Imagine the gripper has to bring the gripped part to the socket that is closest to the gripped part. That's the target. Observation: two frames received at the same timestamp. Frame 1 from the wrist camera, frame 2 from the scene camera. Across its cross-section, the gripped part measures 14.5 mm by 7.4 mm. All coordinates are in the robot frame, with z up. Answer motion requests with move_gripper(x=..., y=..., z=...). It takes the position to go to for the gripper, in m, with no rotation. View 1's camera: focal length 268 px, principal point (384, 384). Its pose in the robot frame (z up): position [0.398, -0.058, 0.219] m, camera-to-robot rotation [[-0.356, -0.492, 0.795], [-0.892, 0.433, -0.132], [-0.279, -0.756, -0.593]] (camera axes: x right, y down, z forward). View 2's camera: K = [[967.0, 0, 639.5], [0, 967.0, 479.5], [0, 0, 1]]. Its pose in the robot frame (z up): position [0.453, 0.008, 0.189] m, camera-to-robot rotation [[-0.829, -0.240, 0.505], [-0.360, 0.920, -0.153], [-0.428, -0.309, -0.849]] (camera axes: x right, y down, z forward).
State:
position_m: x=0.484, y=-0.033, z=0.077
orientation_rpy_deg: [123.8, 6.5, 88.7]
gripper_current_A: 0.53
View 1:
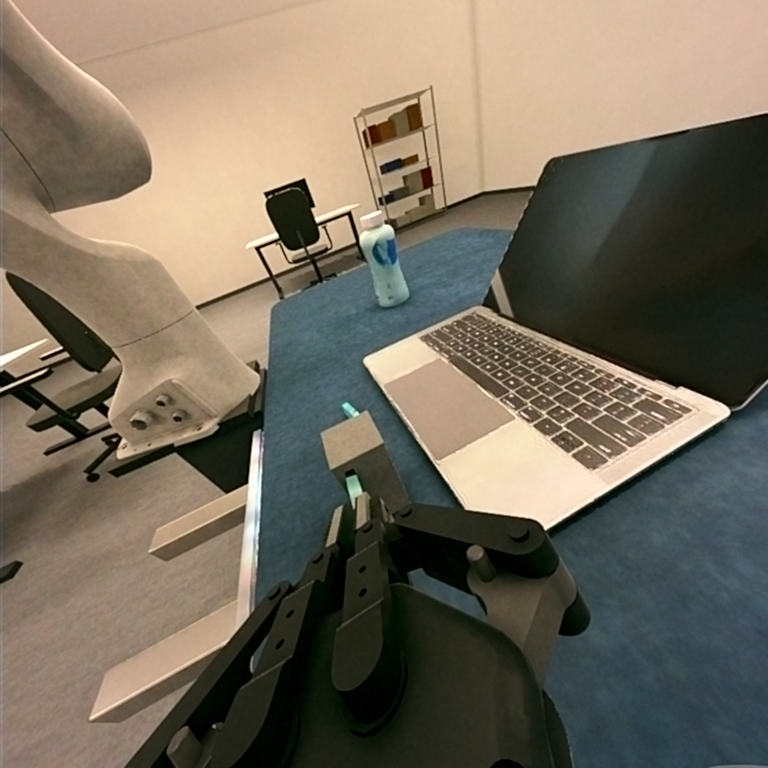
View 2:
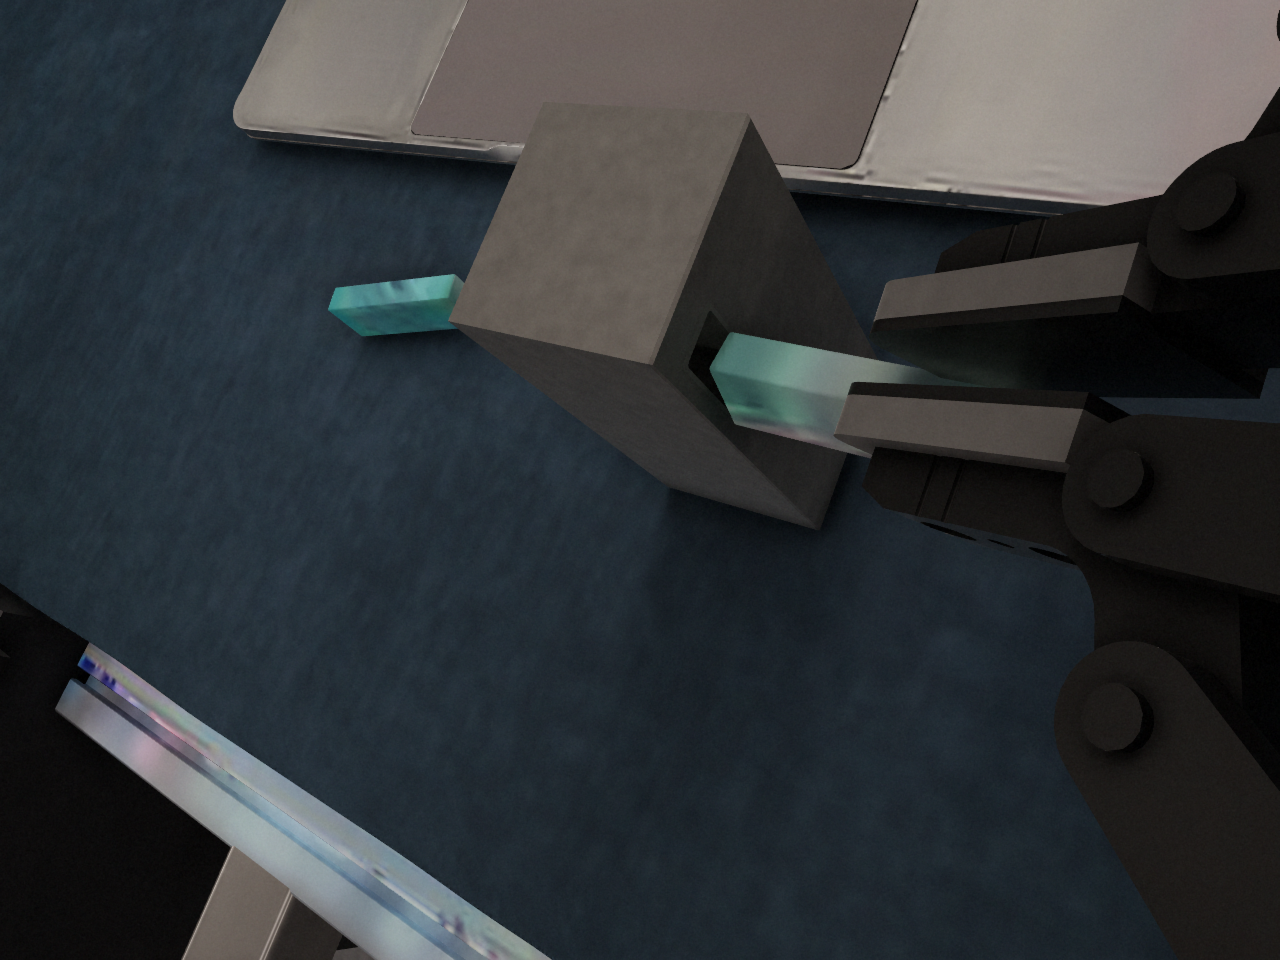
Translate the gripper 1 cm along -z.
move_gripper(x=0.484, y=-0.033, z=0.067)
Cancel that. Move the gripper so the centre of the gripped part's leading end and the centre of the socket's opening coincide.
move_gripper(x=0.485, y=-0.034, z=0.081)
